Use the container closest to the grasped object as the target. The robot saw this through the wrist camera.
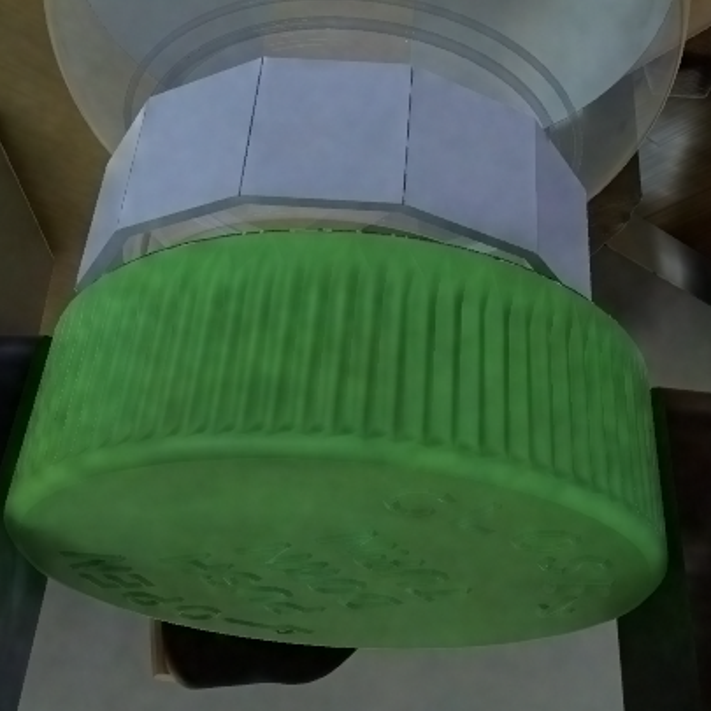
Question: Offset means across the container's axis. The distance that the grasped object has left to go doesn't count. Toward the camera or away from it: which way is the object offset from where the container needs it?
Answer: Away
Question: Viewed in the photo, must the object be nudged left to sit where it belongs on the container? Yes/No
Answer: Yes
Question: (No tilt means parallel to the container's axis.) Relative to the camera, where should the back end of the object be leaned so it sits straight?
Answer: Away from the camera
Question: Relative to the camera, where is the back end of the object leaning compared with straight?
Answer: Toward the camera
